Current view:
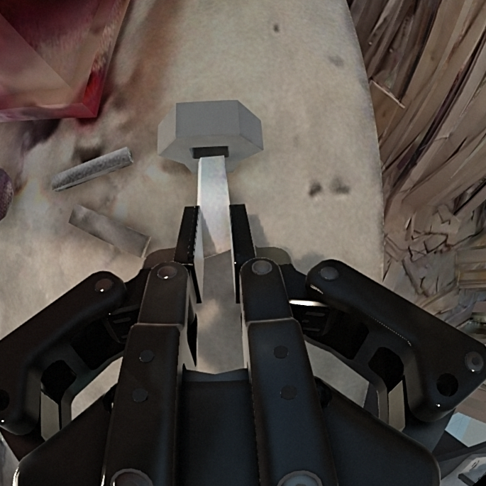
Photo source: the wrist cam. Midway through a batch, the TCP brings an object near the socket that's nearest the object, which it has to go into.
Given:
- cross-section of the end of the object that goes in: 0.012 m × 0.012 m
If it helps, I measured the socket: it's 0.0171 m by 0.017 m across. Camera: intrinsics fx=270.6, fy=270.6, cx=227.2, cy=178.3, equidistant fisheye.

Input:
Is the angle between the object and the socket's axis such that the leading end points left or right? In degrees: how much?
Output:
0°

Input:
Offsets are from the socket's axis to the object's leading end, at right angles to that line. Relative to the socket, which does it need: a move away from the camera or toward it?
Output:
toward

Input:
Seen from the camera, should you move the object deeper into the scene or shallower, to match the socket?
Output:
Shallower

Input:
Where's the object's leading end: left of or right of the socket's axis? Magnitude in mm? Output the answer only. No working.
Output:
0.3 mm right

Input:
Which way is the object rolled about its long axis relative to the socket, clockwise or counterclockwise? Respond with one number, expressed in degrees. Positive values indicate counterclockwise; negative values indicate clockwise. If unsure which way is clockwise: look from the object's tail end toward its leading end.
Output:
-10

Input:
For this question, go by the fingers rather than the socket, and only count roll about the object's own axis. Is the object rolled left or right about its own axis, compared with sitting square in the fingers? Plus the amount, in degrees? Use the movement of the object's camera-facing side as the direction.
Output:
11° right

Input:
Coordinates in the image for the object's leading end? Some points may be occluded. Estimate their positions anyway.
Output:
(210, 158)

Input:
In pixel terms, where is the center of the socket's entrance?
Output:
(210, 152)

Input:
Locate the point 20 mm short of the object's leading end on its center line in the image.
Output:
(213, 201)

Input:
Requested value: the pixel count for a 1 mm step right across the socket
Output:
2.3

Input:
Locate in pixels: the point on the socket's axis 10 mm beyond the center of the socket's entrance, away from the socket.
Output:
(210, 174)

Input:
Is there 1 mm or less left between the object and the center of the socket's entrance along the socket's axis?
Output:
yes

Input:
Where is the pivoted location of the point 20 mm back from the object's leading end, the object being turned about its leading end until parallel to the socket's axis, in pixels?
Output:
(212, 201)

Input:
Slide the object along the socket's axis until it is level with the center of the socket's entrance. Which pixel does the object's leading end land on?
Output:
(210, 156)
